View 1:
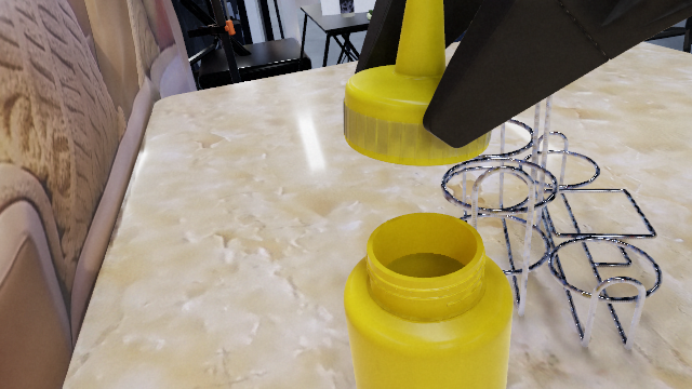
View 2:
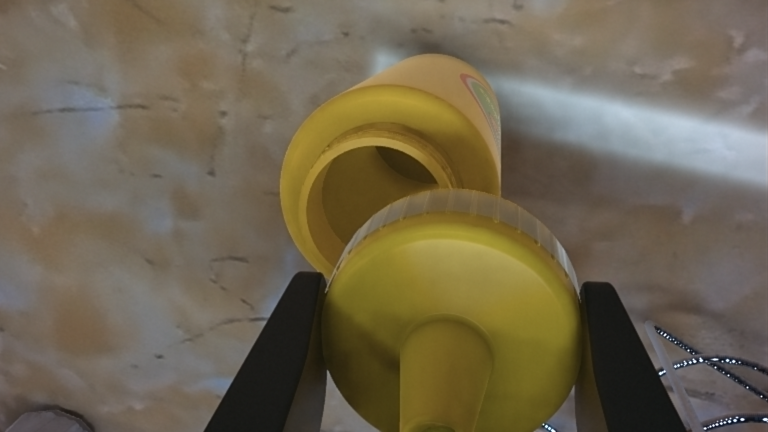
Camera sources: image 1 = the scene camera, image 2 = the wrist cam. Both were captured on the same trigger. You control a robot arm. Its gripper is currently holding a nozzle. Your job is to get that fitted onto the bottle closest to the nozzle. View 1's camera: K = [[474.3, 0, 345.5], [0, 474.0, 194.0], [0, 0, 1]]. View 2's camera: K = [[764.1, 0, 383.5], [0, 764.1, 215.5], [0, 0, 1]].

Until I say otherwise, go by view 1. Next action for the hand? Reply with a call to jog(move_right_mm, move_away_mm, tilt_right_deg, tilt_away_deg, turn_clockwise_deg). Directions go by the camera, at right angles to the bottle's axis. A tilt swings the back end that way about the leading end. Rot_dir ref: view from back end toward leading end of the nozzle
jog(1.1, -17.9, -6, -2, 0)
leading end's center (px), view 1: (415, 136)
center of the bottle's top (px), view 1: (423, 243)
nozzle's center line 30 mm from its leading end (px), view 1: (423, 19)
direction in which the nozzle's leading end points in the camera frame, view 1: [0.01, 0.88, 0.48]
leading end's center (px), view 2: (454, 300)
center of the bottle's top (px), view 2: (375, 216)
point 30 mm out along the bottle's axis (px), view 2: (345, 267)
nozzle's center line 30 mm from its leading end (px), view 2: (438, 412)
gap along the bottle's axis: 22.6 mm
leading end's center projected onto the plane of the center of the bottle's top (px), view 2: (461, 256)
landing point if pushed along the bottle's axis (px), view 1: (418, 207)
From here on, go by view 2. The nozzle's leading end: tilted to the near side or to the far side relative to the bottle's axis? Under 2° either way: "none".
near side
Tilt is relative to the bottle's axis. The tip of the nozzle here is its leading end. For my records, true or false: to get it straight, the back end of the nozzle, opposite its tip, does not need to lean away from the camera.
True
